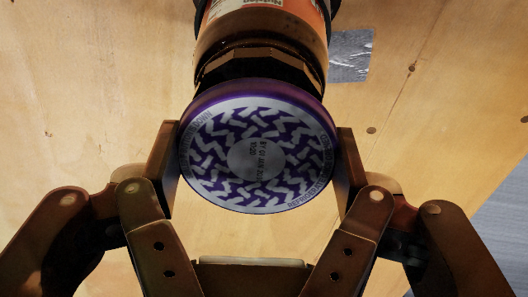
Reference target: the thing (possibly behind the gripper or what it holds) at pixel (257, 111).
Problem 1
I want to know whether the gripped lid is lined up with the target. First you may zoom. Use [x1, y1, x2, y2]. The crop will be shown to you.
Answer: [100, 0, 370, 270]
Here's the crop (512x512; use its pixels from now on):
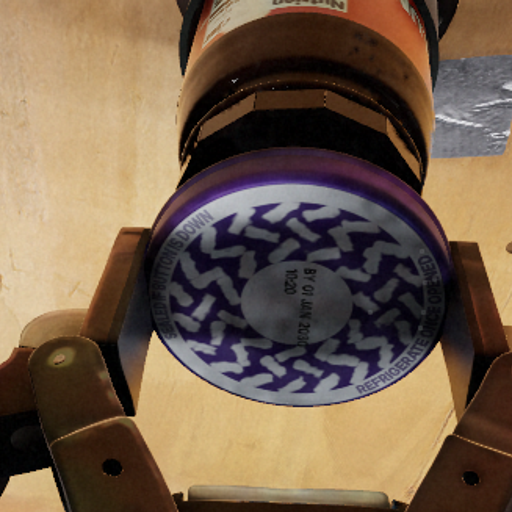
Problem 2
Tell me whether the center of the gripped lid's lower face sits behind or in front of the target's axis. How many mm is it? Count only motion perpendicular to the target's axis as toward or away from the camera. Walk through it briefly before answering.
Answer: Leading end at [298, 277], target at [298, 212]
Gap along the axis ≈ 25.5 mm
Pushed straight on, it lands at [303, 204]
Its miss has a component of 7.6 px toward the viewer
Scale that way ≈ 3.17 px/mm
Offset = 7.6 / 3.17 = 2.4 mm
Final answer: In front, 2.4 mm
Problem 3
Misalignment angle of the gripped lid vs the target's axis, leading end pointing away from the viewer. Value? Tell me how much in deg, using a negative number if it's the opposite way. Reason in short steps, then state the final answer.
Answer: If it were straight, the gripped lid would be seen about 44° from end-on
It's seen about 40° from end-on
Its rear end leans 44 - 40 = 4° toward the viewer, so its leading end points away from the viewer
Final answer: 4
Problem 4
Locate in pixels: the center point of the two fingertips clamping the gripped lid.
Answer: [298, 251]
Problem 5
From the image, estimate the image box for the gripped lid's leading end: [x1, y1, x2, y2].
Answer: [146, 145, 451, 381]
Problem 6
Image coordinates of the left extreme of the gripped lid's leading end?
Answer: [145, 267]
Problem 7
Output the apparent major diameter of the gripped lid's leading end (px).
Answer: 307 px
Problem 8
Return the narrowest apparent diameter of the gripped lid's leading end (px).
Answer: 236 px
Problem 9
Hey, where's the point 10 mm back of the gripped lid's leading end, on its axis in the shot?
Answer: [296, 308]
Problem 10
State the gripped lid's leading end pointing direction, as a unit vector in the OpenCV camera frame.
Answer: [0.03, -0.65, 0.76]
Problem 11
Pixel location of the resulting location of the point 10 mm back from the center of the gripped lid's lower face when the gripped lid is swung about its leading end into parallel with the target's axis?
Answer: [296, 310]
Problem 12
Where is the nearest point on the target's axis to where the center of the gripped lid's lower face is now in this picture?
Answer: [293, 285]
